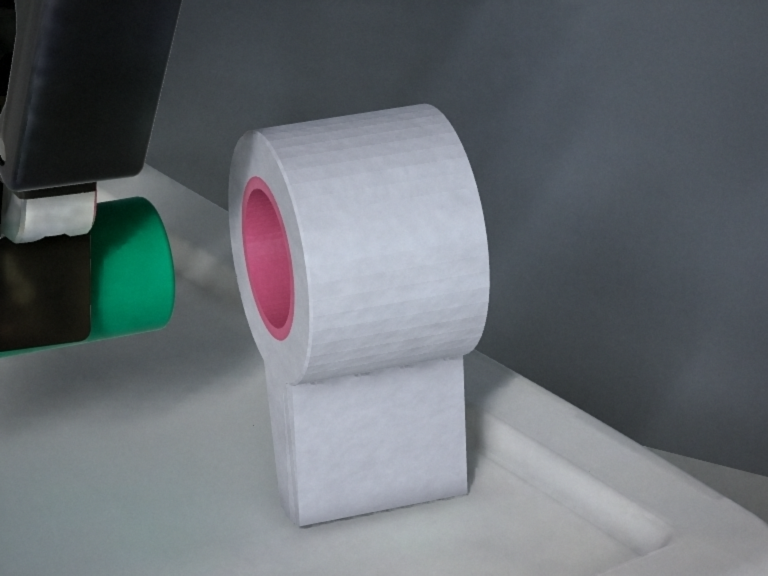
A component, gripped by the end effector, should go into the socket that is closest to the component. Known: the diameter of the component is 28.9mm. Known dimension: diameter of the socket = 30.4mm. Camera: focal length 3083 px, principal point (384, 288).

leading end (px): (153, 262)
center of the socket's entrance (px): (267, 258)
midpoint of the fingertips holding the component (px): (15, 312)
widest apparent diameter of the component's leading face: 135 px
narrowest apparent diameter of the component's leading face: 41 px
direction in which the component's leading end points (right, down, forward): [0.91, -0.16, 0.38]
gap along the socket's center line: 23.6 mm
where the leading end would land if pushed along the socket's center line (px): (258, 244)
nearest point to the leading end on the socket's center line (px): (161, 276)
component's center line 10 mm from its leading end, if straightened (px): (108, 269)
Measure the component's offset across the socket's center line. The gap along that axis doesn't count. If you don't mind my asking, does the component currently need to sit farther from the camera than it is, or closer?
closer
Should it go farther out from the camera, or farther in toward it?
Farther in toward the camera, 4.8 mm.
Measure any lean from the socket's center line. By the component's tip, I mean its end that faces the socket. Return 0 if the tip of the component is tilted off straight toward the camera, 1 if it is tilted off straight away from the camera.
1
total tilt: 4.0 degrees
